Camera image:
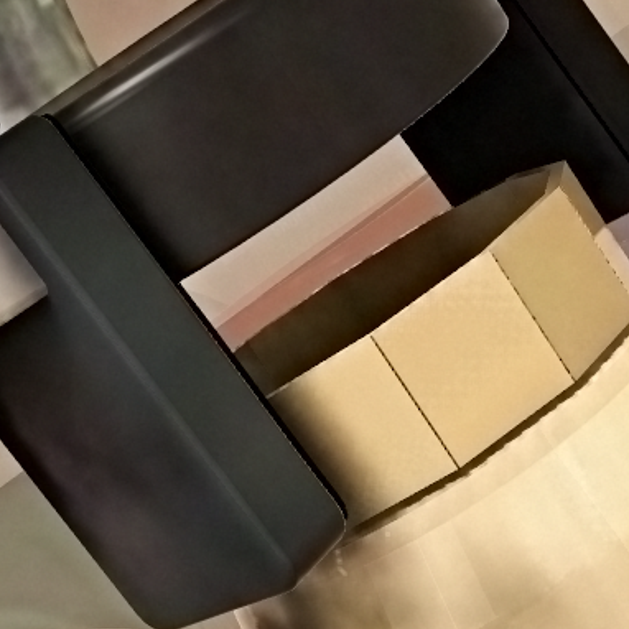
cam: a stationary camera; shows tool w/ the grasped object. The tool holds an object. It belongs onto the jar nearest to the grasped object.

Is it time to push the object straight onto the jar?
No. Swing the object's rear end 3.0° away from the camera, pivoting on its bottom. Then slide it straight on.
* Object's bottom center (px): (265, 186)
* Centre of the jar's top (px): (348, 302)
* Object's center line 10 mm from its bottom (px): (197, 86)
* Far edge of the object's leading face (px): (250, 163)
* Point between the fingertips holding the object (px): (460, 403)
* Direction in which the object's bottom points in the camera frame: [0.56, 0.81, 0.18]
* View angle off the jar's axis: 82.4°
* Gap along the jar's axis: 12.0 mm
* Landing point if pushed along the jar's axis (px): (344, 304)
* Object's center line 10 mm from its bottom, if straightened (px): (198, 85)
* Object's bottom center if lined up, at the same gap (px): (269, 184)
